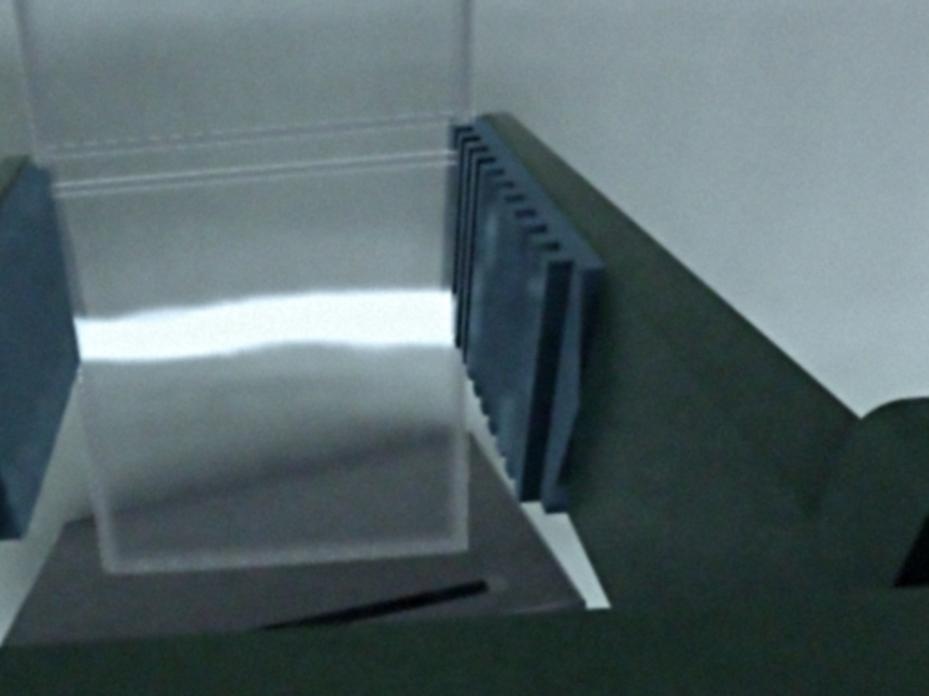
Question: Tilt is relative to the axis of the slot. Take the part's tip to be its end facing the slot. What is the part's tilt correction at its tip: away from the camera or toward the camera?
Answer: The tip needs 2.2° toward the camera.

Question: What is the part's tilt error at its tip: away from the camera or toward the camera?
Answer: The tip is off by 2.2° away from the camera.

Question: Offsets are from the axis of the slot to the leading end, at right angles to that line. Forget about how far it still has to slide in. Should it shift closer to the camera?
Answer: Yes

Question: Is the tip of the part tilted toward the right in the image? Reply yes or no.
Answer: no

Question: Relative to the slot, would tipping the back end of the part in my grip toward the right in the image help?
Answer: No

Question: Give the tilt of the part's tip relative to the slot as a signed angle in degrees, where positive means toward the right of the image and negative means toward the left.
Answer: -9.4°
